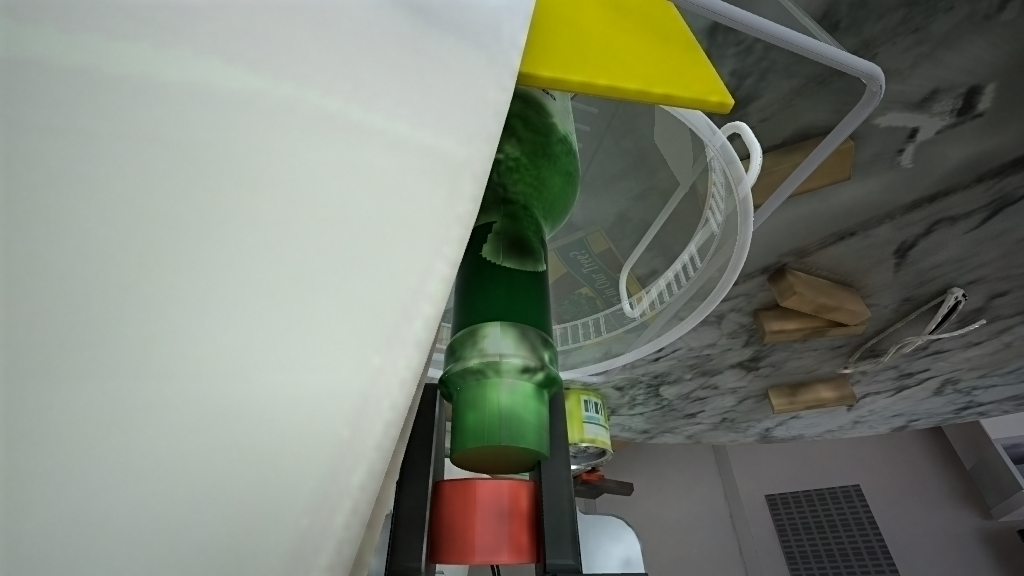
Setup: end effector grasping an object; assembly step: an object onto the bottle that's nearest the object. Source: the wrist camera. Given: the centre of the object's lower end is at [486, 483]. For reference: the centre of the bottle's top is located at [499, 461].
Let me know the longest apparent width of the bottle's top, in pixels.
100
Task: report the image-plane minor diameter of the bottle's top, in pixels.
30
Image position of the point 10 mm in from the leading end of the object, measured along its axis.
[485, 537]
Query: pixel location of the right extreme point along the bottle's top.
[550, 461]
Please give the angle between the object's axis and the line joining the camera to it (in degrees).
84.2
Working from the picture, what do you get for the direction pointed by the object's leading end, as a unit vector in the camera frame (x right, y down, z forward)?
[-0.01, -0.87, 0.49]
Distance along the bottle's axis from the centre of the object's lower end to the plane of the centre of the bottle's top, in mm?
2.2 mm
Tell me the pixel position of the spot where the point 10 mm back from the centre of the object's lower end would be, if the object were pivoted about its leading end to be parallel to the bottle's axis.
[485, 536]
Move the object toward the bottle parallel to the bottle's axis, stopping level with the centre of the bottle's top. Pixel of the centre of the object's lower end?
[486, 473]
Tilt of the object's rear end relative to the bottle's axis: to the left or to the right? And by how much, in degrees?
0.4° right
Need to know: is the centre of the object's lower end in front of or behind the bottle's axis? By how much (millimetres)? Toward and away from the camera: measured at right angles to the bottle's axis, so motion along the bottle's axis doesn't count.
8.5 mm behind
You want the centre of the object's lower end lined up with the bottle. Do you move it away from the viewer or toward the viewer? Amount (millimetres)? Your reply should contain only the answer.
8.5 mm toward
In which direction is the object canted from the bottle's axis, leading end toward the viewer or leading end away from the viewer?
toward
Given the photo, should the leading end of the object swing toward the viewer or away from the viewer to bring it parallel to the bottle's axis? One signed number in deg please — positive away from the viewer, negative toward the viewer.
7.9
